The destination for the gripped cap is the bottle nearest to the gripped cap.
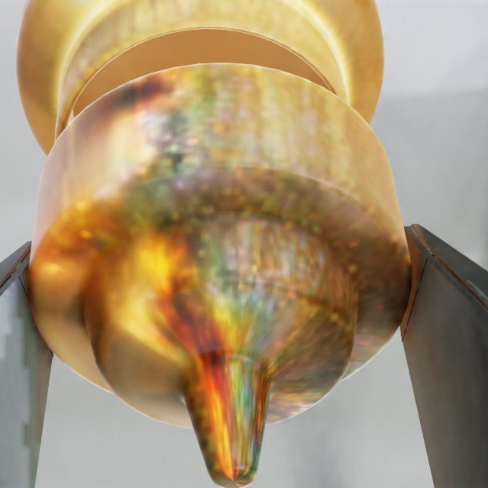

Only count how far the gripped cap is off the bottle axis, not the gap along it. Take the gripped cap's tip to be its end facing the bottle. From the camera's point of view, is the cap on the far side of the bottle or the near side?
The far side

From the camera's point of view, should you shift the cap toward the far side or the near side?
The near side

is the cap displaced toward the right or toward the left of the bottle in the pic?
toward the right

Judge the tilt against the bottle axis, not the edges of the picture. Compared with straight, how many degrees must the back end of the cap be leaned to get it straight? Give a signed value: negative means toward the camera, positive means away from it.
-5.9°

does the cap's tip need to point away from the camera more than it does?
yes

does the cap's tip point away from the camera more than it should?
no
